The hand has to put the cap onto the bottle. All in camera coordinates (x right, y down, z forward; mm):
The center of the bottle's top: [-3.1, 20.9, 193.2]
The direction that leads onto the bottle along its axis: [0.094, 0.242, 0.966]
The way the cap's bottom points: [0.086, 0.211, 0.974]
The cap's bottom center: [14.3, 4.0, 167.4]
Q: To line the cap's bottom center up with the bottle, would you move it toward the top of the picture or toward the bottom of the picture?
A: down

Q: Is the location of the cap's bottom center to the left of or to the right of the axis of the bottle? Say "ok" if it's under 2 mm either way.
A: right

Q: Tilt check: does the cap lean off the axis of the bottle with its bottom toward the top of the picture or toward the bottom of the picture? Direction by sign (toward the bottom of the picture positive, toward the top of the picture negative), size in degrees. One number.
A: -2

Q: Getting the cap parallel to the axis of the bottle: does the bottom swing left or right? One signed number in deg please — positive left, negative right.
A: 0
